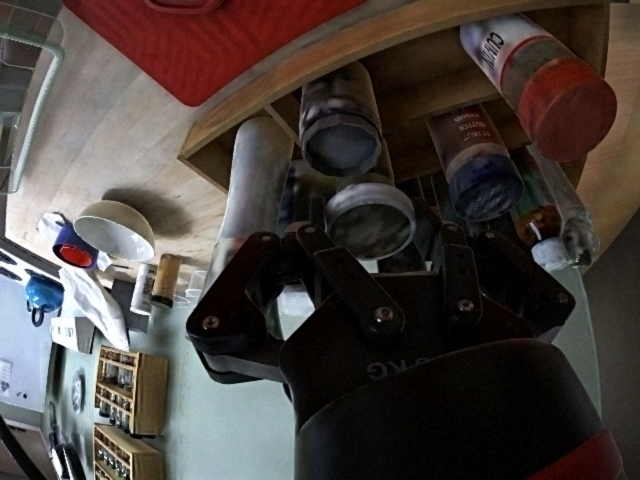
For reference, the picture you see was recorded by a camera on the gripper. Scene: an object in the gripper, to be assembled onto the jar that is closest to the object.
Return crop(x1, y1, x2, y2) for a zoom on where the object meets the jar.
crop(280, 90, 490, 300)
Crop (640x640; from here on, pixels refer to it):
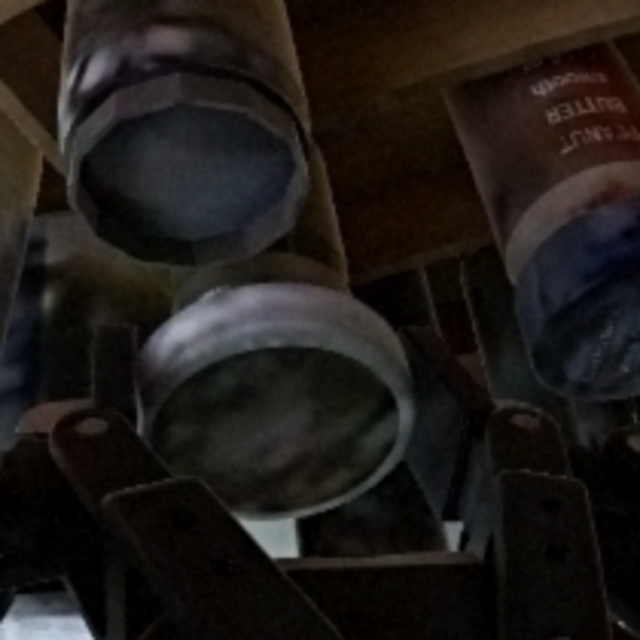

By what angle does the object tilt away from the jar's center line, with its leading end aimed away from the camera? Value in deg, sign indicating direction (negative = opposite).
+11

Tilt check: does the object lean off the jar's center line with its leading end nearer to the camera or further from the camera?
further

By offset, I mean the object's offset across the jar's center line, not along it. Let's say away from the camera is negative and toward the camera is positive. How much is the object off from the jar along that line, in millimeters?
-18.5 mm

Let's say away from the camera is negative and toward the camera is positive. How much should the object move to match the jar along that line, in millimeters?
+18.5 mm

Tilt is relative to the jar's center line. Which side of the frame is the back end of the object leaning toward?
Right

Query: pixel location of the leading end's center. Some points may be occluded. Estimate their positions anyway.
(268, 391)

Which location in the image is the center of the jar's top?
(188, 192)

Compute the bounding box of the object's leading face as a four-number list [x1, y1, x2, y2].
[129, 280, 405, 479]

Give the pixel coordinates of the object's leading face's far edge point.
(271, 479)

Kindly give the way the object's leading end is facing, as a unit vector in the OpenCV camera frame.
[0.01, -0.77, 0.64]

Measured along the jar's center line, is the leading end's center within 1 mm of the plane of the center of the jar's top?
no

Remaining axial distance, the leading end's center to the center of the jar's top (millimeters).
36.8 mm

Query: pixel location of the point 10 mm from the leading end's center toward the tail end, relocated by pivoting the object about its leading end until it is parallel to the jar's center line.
(272, 436)

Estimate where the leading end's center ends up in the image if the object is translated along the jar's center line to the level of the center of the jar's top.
(253, 248)

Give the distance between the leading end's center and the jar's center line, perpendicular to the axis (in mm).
22.4
